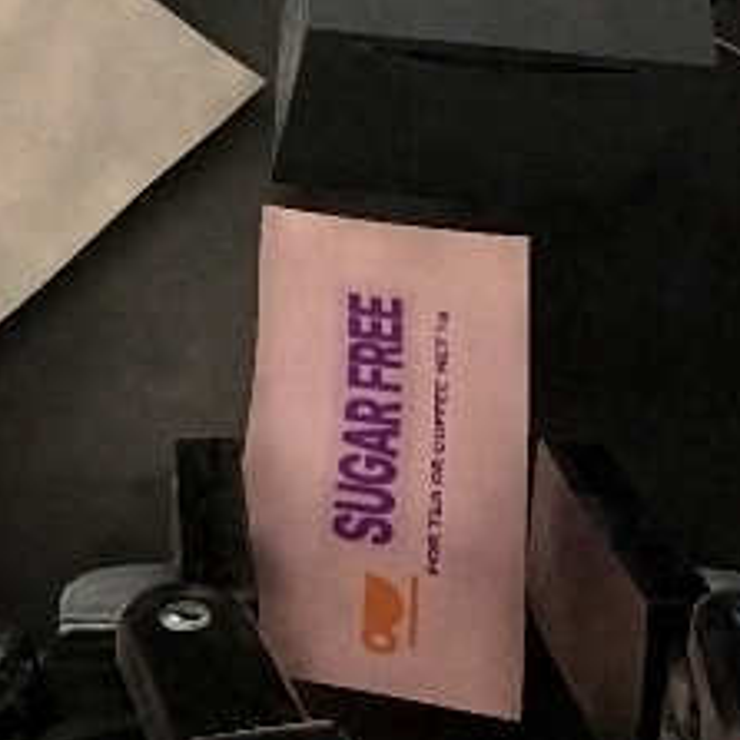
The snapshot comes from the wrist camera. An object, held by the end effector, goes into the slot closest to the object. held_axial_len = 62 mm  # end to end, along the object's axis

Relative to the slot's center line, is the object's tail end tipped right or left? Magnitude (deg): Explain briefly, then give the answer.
Leading end at x=394, y=222
50 mm back along its center line: x=377, y=596
If it were straight, that would be at x=388, y=596
The difference has a component of 12.0 px left
At about 8.64 px/mm, that's 12.0 / 8.64 = 1.4 mm
Its tail end leans asin(1.4 / 50) = 2° that way, so its leading end points right
Answer: left, 2°
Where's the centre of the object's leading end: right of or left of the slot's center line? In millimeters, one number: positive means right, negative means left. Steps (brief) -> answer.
Leading end at x=394, y=222, slot at x=500, y=65
Gap along the axis ≈ 24.0 mm
Pushed straight in, it lands at x=396, y=73
Its miss has a component of 103.9 px left
Scale that way ≈ 7.31 px/mm
Offset = 103.9 / 7.31 = 14.2 mm
Answer: -14.2
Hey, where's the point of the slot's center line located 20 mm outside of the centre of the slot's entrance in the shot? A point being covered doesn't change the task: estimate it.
x=503, y=190
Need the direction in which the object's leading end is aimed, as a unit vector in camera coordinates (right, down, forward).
[0.13, -0.88, 0.45]
